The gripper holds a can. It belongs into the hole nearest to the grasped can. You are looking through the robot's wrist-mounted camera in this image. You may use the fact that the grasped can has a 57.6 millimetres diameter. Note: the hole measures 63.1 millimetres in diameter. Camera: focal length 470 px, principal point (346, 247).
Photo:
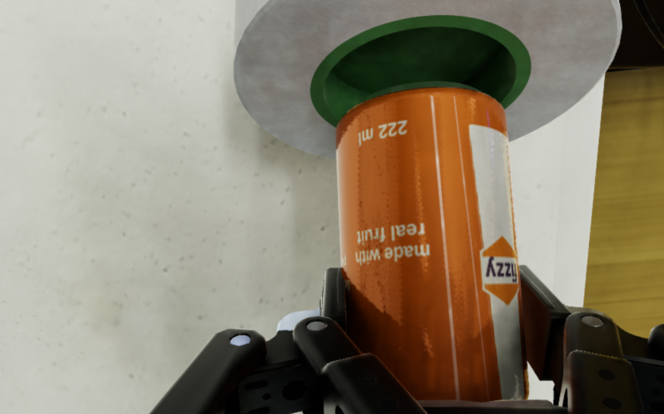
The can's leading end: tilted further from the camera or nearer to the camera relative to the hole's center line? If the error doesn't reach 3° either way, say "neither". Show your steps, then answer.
Leading end at (417, 111)
50 mm back along its center line: (426, 254)
If it were straight, that would be at (428, 250)
The difference has a component of 4.5 px further from the camera
At about 0.68 px/mm, that's 4.5 / 0.68 = 6.6 mm
Its rear end leans asin(6.6 / 50) = 8° that way, so its leading end points nearer to the camera
Answer: Nearer

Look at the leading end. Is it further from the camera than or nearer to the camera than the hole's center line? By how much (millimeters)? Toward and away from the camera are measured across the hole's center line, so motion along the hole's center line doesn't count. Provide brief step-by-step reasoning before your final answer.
Leading end at (417, 111), hole at (417, 92)
Gap along the axis ≈ 3.5 mm
Pushed straight in, it lands at (416, 102)
Its miss has a component of 10.0 px further from the camera
Scale that way ≈ 1.57 px/mm
Offset = 10.0 / 1.57 = 6.4 mm
Answer: Further, 6.4 mm

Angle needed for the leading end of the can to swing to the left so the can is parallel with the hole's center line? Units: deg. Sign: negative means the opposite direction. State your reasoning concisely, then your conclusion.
Leading end at (417, 111)
50 mm back along its center line: (426, 254)
If it were straight, that would be at (428, 250)
The difference has a component of 2.0 px to the left
At about 3.09 px/mm, that's 2.0 / 3.09 = 0.6 mm
Its rear end leans asin(0.6 / 50) = 1° that way, so its leading end points to the right
Answer: 1
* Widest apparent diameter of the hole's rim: 194 px
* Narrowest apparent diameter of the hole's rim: 107 px
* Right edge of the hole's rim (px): (515, 79)
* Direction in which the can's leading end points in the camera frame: [-0.04, -0.99, 0.11]
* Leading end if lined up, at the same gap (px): (418, 101)
